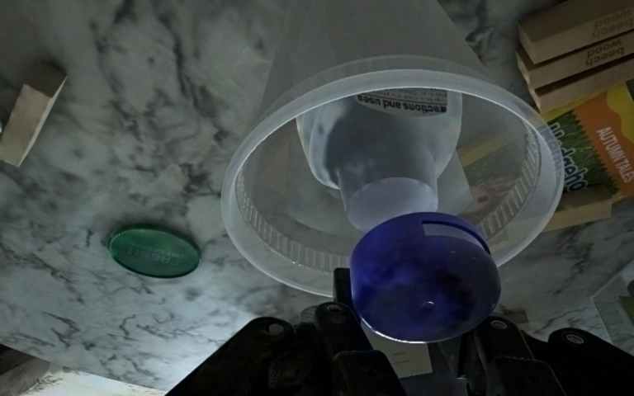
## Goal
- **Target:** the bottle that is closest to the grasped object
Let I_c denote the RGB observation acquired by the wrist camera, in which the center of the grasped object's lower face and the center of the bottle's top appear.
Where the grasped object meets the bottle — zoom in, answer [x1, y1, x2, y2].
[330, 160, 560, 390]
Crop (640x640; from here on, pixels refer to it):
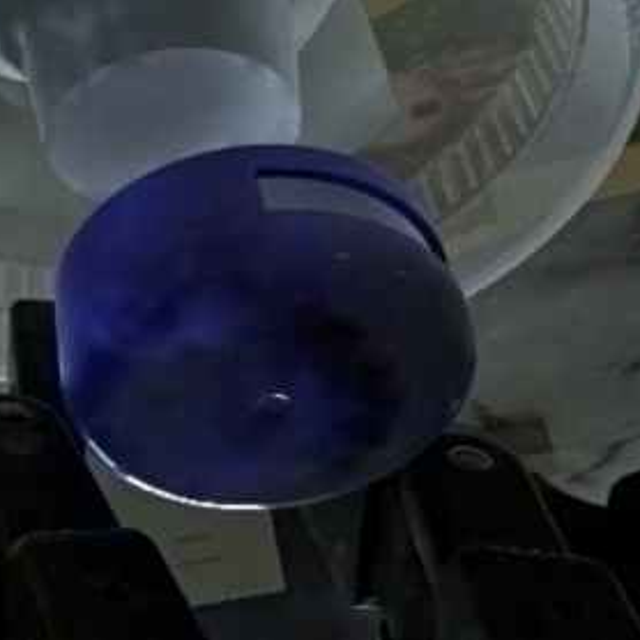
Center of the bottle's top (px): [170, 136]
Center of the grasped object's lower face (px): [243, 287]
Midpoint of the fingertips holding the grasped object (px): [163, 364]
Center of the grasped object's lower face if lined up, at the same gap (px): [196, 295]
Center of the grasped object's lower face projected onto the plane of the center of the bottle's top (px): [212, 128]
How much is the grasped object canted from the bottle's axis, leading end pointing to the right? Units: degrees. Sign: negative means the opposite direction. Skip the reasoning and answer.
-2
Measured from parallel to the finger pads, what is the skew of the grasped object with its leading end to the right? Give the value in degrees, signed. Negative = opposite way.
0
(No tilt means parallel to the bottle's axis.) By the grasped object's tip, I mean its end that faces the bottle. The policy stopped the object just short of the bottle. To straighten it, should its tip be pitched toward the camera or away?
Its tip should be pitched toward the camera.
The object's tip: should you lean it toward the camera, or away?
toward
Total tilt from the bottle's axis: 11 degrees
